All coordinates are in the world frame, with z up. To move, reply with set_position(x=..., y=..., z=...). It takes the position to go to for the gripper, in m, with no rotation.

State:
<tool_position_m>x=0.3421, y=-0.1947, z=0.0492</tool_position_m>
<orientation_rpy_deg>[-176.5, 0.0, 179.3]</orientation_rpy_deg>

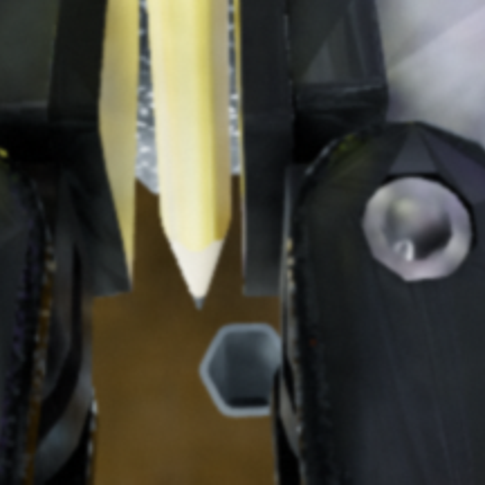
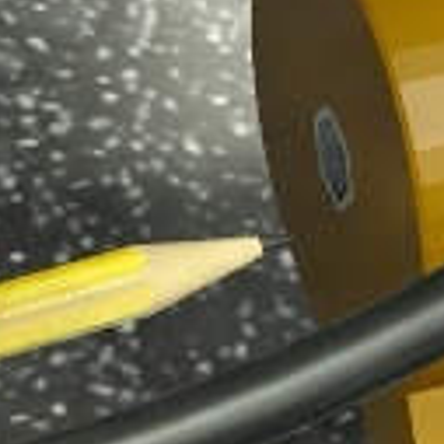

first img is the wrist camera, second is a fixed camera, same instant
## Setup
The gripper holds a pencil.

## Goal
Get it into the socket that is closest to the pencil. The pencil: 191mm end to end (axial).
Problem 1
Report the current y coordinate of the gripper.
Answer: -0.1947
